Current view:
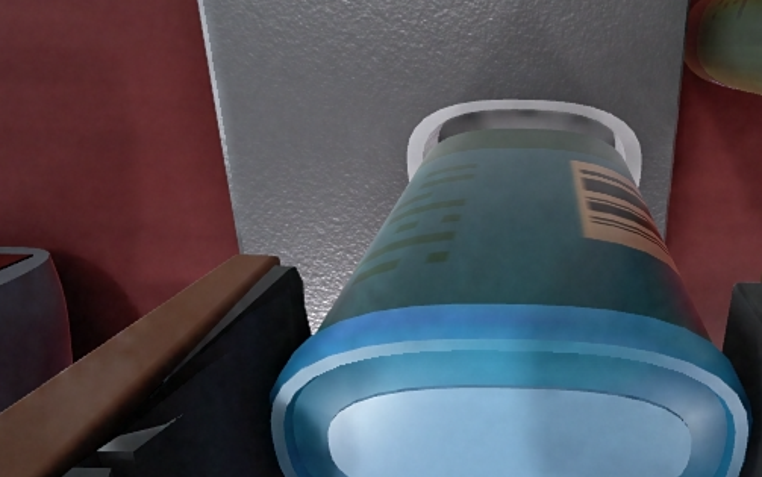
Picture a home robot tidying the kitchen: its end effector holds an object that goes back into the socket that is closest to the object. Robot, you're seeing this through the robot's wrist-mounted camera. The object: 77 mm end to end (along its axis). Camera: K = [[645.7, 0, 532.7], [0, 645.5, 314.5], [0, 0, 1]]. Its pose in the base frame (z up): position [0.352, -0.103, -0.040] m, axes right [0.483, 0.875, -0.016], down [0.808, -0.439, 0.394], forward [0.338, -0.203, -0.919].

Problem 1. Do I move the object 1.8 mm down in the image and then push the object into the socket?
Not yet. That move goes the wrong way. Tilt the object's rear end 4 deg up in the image, pivoting on its leading end. Move the object 1.8 mm up in the image. Then push it straight in.
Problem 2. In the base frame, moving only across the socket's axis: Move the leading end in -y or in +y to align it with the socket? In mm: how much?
+y, 0.5 mm
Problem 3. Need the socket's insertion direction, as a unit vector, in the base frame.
[0.00, 0.00, -1.00]
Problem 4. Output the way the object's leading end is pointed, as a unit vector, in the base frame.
[-0.07, 0.03, -1.00]
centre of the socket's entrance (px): [524, 167]
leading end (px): [524, 185]
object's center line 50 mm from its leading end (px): [518, 303]
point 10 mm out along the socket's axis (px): [522, 177]
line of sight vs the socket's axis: 10 deg
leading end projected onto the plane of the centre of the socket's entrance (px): [526, 176]
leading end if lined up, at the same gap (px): [522, 175]
